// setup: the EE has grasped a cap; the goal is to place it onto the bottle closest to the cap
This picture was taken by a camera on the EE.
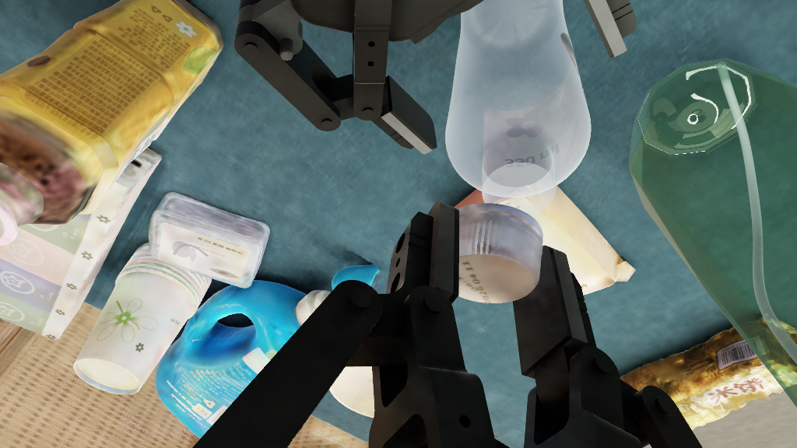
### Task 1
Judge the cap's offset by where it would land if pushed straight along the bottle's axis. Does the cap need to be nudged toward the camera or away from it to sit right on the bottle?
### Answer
Toward it

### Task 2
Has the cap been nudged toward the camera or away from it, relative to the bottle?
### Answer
Away from it

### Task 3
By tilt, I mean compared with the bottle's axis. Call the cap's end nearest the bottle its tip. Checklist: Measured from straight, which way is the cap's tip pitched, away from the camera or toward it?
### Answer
The tip is pitched 12° toward the camera.

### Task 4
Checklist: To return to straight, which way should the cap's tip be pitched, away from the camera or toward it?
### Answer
The tip should be pitched 12° away from the camera.

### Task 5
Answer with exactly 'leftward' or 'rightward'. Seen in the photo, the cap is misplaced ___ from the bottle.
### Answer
leftward

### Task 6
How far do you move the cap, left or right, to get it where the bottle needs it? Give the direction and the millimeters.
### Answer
10.0 mm right

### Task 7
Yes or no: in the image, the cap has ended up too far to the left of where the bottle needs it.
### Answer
Yes

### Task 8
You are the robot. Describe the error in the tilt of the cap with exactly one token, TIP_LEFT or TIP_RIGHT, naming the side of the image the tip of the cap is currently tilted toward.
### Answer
TIP_RIGHT
